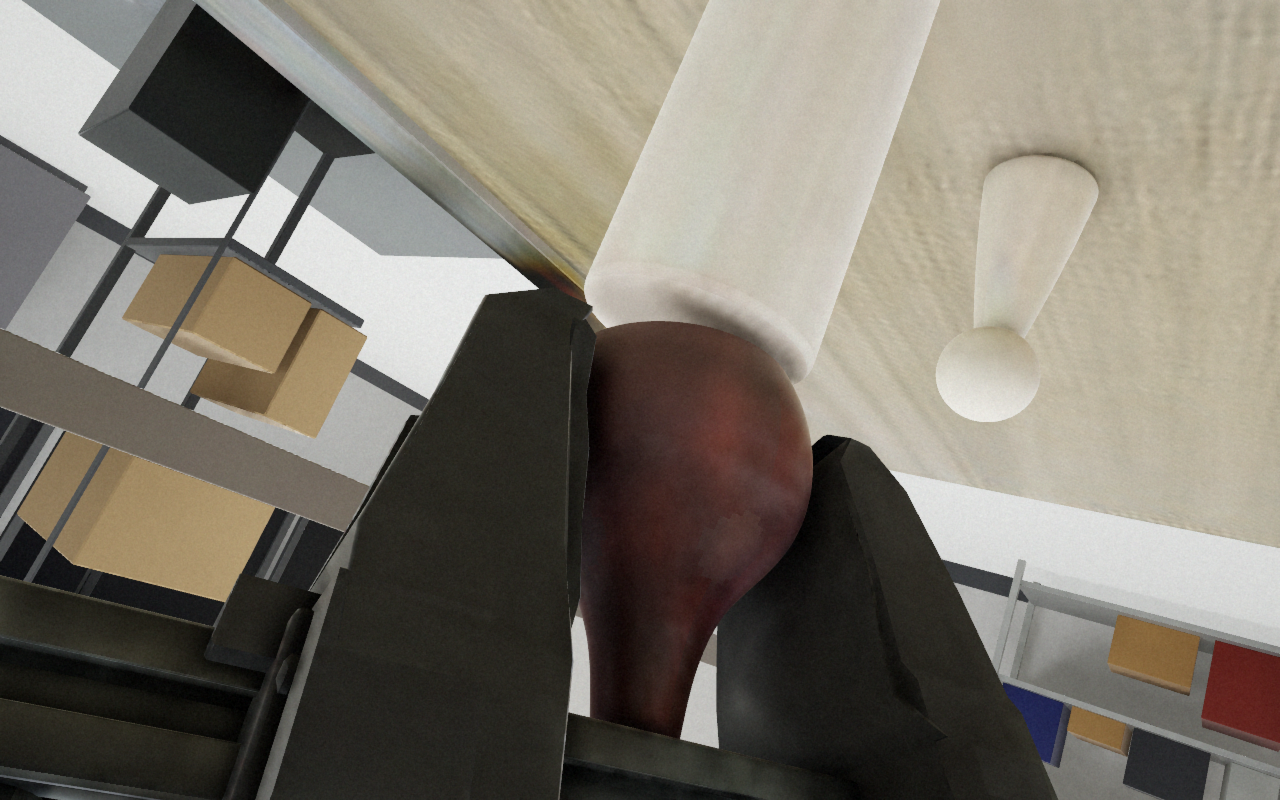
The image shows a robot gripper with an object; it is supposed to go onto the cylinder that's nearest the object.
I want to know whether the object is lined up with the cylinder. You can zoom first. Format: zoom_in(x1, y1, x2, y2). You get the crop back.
zoom_in(320, 40, 1030, 750)
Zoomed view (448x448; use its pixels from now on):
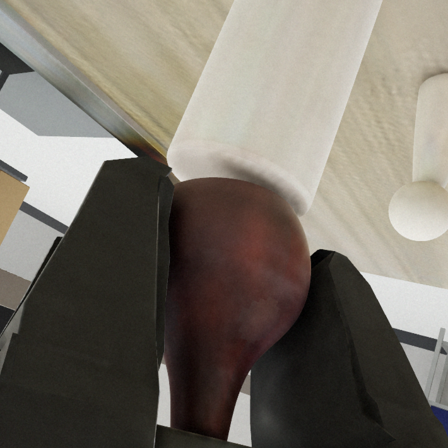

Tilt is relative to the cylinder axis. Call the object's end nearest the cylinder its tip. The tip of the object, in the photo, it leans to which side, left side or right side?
left

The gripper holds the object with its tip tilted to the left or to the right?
The tip is tilted to the left.

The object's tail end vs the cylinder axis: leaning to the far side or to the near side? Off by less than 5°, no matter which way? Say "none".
Near side

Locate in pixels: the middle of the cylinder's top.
[234, 189]

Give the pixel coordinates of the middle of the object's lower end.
[223, 223]

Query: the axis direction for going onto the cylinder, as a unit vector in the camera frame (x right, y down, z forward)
[0.36, -0.90, 0.25]

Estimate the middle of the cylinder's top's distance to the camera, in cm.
9.5 cm

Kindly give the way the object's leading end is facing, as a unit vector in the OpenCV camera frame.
[0.12, -0.84, 0.53]

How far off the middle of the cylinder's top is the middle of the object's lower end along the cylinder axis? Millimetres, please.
7.3 mm

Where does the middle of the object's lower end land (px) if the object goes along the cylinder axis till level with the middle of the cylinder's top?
[236, 189]

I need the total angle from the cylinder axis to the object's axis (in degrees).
22
